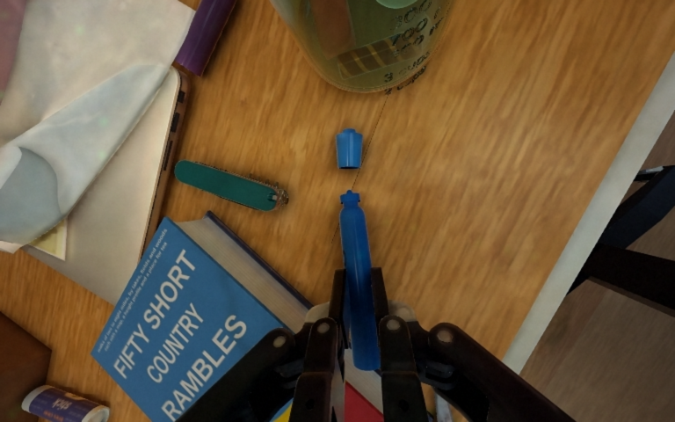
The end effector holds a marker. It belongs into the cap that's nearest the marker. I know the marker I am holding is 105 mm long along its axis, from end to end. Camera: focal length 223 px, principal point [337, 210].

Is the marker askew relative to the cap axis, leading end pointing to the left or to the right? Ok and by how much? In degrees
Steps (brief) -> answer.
Leading end at [349, 189]
50 mm back along its center line: [357, 268]
If it were straight, that would be at [348, 264]
The difference has a component of 8.7 px to the right
At about 1.55 px/mm, that's 8.7 / 1.55 = 5.6 mm
Its rear end leans asin(5.6 / 50) = 6° that way, so its leading end points to the left
So: 6° left
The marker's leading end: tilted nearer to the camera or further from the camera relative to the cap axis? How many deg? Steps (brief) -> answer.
If it were straight, the marker would be seen about 89° from end-on
It's seen about 78° from end-on
Its rear end leans 89 - 78 = 11° nearer to the camera, so its leading end points further from the camera
So: 11° further
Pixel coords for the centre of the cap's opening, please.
[349, 167]
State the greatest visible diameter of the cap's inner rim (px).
21
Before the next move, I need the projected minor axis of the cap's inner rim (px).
2
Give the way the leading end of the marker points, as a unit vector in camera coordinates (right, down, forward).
[-0.11, -0.99, 0.11]
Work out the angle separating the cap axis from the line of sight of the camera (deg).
84
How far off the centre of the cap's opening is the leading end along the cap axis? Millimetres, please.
14.8 mm
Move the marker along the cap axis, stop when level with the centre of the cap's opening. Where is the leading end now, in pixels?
[349, 166]
